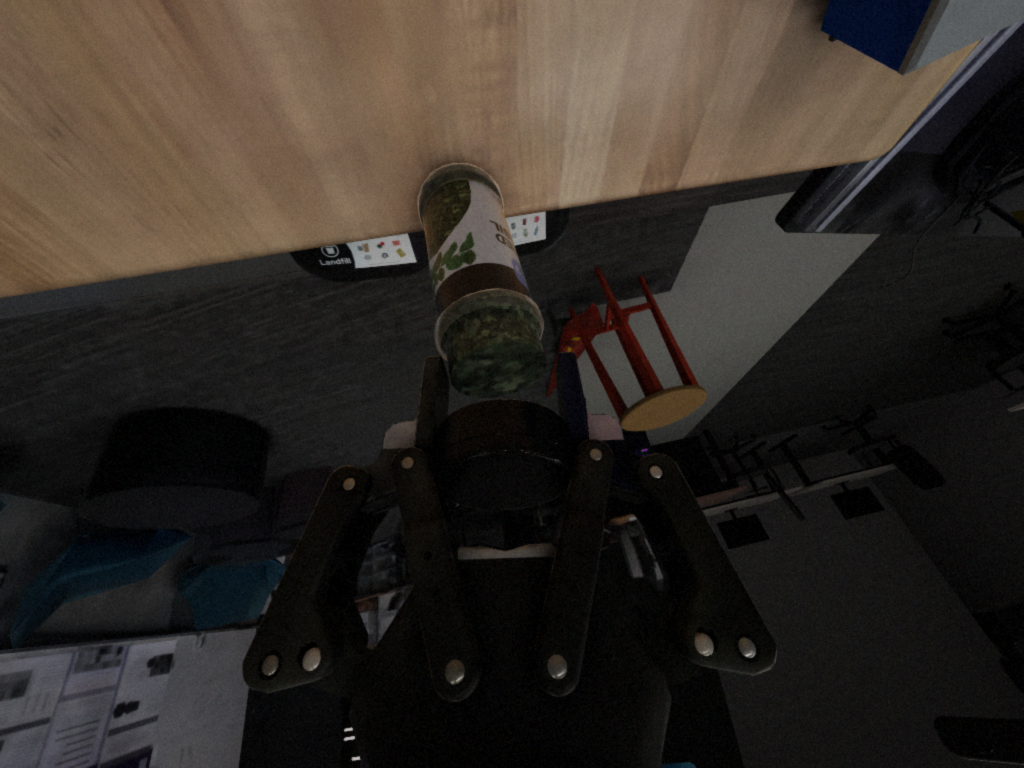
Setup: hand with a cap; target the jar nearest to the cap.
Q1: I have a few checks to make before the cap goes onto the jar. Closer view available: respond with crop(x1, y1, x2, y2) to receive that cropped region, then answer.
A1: crop(390, 340, 600, 550)
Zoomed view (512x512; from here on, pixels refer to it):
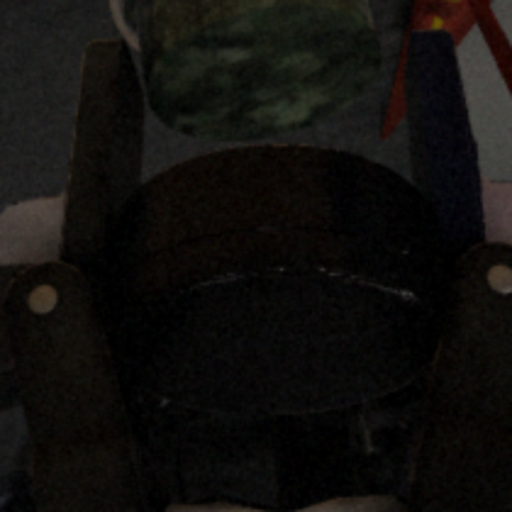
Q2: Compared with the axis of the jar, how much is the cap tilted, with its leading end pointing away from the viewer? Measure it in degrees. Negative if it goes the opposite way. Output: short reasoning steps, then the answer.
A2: Leading end at (274, 237)
10 mm back along its center line: (276, 294)
If it were straight, that would be at (287, 297)
The difference has a component of 3.5 px toward the viewer
At about 2.13 px/mm, that's 3.5 / 2.13 = 1.6 mm
Its rear end leans asin(1.6 / 10) = 9° that way, so its leading end points away from the viewer
Answer: 9
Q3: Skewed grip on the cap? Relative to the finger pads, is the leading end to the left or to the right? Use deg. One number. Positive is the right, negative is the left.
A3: 0
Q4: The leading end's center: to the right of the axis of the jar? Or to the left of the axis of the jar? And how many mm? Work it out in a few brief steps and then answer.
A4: Leading end at (274, 237), jar at (266, 80)
Gap along the axis ≈ 28.1 mm
Pushed straight on, it lands at (243, 90)
Its miss has a component of 24.7 px to the left
Scale that way ≈ 5.75 px/mm
Offset = 24.7 / 5.75 = 4.3 mm
Answer: Left, 4.3 mm
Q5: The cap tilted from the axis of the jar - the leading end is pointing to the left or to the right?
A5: Right
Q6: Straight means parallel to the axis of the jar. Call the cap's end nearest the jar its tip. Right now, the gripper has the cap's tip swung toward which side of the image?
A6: Right
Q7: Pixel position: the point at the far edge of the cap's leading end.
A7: (288, 308)
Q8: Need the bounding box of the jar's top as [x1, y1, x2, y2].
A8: [146, 6, 381, 140]
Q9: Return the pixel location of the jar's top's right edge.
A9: (382, 54)
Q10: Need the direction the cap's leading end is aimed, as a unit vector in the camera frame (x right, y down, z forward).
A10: [-0.04, -0.77, 0.64]
